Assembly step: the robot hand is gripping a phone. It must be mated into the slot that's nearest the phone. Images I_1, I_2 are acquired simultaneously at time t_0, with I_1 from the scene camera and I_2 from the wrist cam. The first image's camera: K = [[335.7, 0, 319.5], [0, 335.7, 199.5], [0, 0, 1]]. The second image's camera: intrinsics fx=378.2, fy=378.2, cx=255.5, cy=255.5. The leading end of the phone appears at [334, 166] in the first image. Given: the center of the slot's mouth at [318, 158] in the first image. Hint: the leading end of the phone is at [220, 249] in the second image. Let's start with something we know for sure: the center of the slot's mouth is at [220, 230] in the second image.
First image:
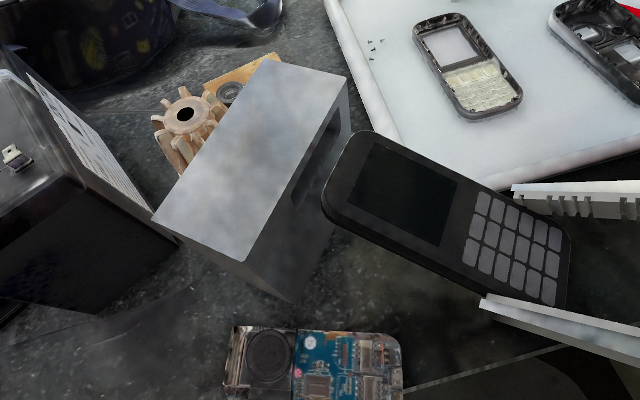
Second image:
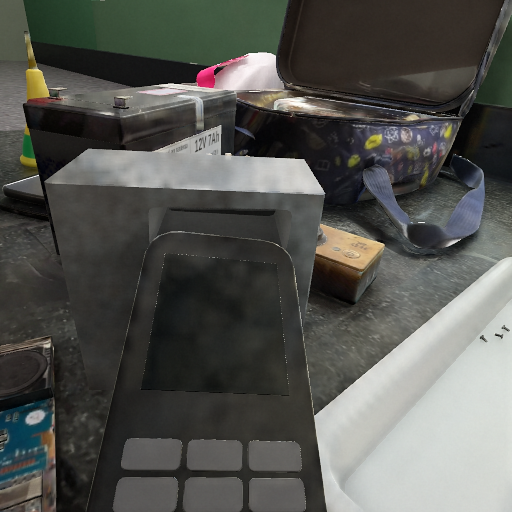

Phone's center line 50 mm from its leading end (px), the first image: [440, 218]
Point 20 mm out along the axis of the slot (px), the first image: [361, 172]
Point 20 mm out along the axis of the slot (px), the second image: [218, 260]
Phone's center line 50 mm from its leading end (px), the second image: [214, 403]
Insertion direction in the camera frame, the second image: [-0.06, -0.49, 0.87]
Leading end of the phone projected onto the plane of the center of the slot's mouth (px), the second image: [221, 238]
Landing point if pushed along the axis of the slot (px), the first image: [319, 161]
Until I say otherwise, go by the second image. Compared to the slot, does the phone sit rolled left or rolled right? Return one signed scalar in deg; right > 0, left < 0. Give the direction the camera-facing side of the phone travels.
7
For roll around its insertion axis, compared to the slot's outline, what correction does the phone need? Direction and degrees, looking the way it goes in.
Counterclockwise 7°
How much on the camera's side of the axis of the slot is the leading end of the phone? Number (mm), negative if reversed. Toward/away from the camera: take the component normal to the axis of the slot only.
-3.0
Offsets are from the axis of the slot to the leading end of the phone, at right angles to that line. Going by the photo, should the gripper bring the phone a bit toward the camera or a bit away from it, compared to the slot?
A bit toward the camera, 3.0 mm.
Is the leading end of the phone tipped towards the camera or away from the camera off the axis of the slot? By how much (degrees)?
Towards, 17 degrees
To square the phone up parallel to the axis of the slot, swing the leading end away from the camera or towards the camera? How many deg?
Away, 17 degrees
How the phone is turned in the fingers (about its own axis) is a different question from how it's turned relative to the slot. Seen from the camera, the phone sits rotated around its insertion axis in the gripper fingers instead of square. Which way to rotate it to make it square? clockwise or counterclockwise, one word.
counterclockwise
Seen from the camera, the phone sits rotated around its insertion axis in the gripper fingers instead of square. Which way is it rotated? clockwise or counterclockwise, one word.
clockwise
